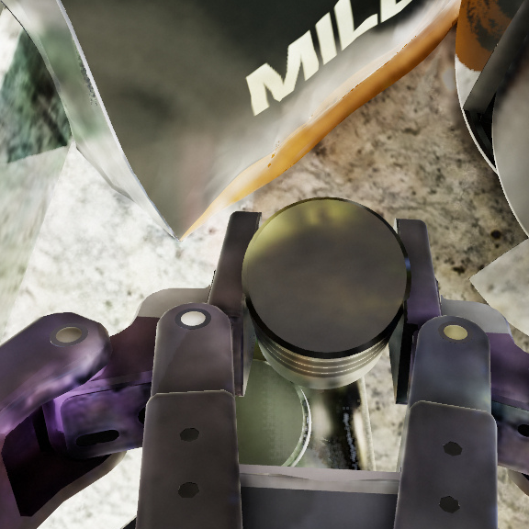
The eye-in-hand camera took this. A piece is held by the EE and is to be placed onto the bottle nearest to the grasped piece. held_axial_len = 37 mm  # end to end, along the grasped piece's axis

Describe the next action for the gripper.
Swing the piece's back end 4 degrees toward the bottom of the picture, pivoting on its leading end. Move the piece 18.0 mm to the left and 21.5 mm toward the bottom of the picture. Then push it straight on.
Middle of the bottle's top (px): [243, 418]
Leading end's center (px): [322, 322]
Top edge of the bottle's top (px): [245, 358]
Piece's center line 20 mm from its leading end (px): [324, 299]
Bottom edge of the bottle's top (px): [241, 481]
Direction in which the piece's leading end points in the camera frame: [-0.03, 0.29, 0.96]
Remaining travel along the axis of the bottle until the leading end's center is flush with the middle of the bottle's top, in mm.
Hard to tell when looking along the axis: probably 0 to 12 mm. A side view would help.
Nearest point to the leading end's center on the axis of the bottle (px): [241, 417]
